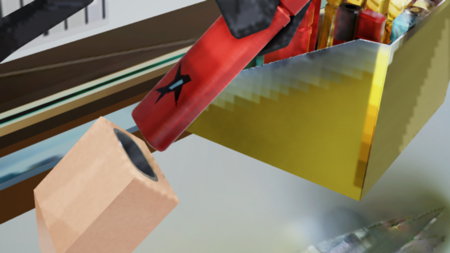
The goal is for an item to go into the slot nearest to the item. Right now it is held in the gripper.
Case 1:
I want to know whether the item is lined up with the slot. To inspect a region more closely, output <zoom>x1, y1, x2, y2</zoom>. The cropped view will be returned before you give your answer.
<zoom>70, 0, 290, 220</zoom>
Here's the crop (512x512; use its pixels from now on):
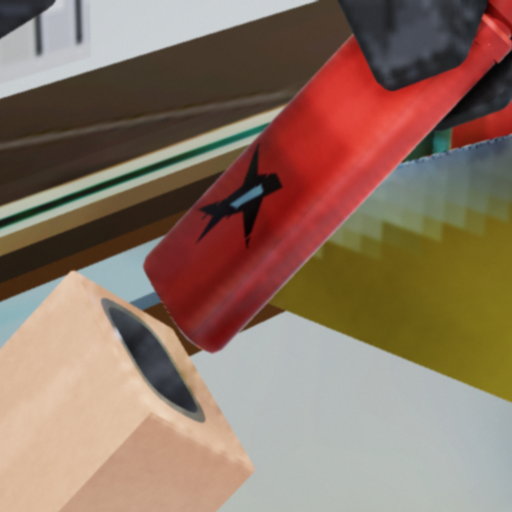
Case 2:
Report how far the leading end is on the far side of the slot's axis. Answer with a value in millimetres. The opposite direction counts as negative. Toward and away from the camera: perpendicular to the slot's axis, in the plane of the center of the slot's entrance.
-7.0
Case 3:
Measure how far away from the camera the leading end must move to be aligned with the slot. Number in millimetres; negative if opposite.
7.0
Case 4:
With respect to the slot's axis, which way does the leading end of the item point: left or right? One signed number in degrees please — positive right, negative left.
-0.4
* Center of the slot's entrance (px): (152, 358)
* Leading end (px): (175, 310)
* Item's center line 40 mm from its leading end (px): (345, 129)
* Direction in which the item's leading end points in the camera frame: [-0.68, 0.71, 0.16]
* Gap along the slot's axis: 10.5 mm
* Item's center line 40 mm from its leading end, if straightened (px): (344, 128)
